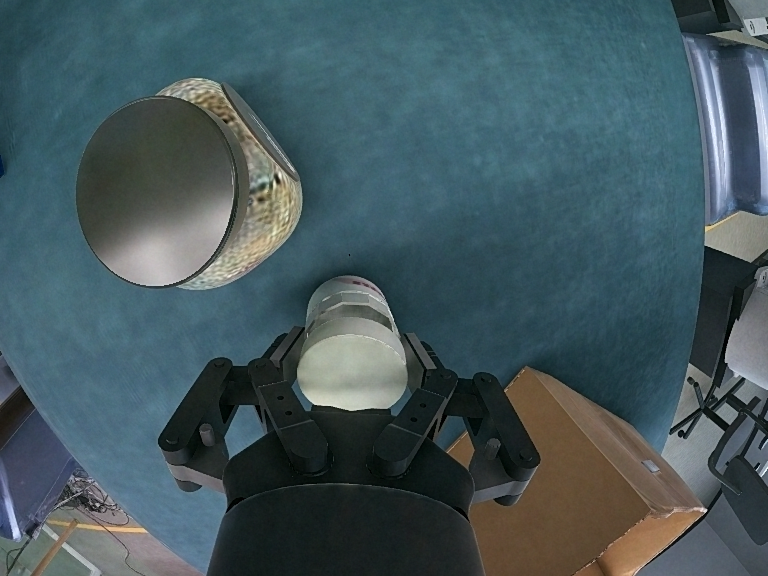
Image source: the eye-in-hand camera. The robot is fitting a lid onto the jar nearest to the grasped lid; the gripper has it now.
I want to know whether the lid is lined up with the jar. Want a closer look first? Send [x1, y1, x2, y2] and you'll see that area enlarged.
[240, 280, 410, 450]
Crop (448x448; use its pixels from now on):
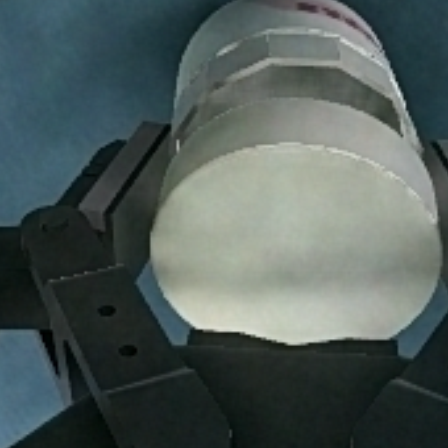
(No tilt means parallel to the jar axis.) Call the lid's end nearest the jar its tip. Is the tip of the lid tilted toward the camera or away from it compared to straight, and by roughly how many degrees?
Toward the camera, 7.0°
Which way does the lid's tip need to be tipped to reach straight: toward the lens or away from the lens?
Away from the lens, by 7.0°.
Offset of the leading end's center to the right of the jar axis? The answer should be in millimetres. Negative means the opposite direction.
-0.6
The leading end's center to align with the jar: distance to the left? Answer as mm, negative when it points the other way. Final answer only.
-0.6
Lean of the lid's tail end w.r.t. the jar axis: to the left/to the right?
left
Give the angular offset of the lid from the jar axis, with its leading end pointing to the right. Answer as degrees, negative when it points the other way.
6.9
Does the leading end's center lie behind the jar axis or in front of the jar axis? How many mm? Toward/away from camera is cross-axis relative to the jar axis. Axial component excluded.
behind, 4.3 mm
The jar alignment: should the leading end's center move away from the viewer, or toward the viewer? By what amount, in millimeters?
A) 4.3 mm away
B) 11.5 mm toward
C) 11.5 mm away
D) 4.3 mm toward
D
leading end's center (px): (298,211)
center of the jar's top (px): (295,175)
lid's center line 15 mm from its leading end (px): (295,262)
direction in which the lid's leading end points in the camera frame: [-0.04, -0.46, 0.89]
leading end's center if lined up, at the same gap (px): (298,192)
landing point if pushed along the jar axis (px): (295,194)
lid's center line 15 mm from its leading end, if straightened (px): (304,254)
